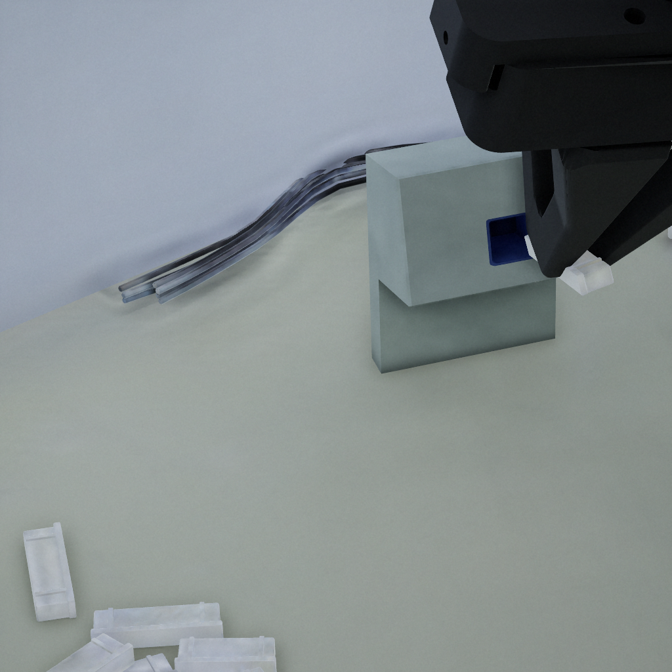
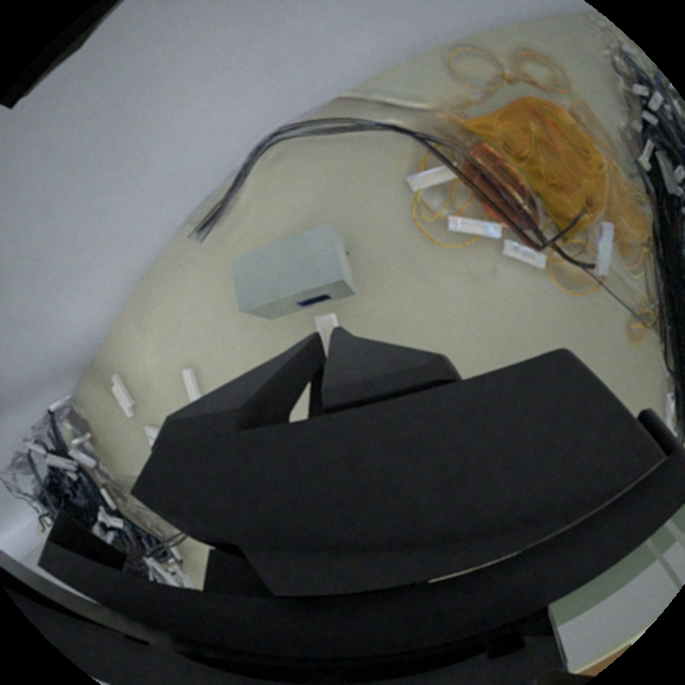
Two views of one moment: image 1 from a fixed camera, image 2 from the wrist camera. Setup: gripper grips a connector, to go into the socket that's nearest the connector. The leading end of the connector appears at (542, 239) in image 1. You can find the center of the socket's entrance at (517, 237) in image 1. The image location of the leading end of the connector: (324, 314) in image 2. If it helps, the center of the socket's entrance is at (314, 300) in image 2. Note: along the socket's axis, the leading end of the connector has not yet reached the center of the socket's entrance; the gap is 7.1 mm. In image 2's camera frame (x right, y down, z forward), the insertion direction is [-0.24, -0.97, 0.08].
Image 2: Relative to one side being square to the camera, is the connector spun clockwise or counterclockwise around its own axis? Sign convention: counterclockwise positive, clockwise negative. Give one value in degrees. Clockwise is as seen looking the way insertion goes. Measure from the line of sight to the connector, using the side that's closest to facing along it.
+23

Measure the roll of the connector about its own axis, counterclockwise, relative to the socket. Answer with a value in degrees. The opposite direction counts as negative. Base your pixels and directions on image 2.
+10

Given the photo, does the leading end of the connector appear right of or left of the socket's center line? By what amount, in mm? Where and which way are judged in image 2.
3 mm right

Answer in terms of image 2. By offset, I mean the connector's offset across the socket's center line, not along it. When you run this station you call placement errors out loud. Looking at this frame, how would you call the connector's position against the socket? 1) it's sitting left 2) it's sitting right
2

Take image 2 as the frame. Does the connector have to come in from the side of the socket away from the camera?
No

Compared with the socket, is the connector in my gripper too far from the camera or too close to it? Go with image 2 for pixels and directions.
It's too close to the camera.

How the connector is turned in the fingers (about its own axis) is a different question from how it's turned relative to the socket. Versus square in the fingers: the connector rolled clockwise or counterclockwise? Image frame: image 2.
counterclockwise

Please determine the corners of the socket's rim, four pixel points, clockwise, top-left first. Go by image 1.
(488, 221), (543, 211), (546, 253), (492, 264)

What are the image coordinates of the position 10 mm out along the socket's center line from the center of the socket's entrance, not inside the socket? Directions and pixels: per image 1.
(533, 249)

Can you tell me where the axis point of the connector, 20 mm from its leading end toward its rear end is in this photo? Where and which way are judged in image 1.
(576, 265)

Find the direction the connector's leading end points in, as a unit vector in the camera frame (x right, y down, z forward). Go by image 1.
[-0.28, -0.30, 0.91]

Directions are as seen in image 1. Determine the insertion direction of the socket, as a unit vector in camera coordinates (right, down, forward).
[-0.28, -0.29, 0.91]

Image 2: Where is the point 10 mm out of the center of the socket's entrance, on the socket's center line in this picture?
(319, 323)

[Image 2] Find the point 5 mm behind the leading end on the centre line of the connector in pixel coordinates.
(327, 326)

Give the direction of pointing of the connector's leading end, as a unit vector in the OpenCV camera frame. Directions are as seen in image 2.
[-0.24, -0.97, 0.07]

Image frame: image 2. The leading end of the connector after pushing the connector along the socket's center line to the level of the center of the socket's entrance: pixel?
(320, 298)

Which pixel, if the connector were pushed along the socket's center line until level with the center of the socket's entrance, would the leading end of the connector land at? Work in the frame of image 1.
(530, 231)

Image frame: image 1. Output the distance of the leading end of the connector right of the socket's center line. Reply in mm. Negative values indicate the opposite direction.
+3

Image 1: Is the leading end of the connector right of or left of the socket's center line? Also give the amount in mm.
3 mm right

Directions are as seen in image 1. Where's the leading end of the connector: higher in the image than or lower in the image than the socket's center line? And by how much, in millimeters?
1 mm higher

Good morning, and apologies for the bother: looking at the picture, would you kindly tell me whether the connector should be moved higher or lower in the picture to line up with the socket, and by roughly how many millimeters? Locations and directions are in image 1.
Lower, by 1 mm
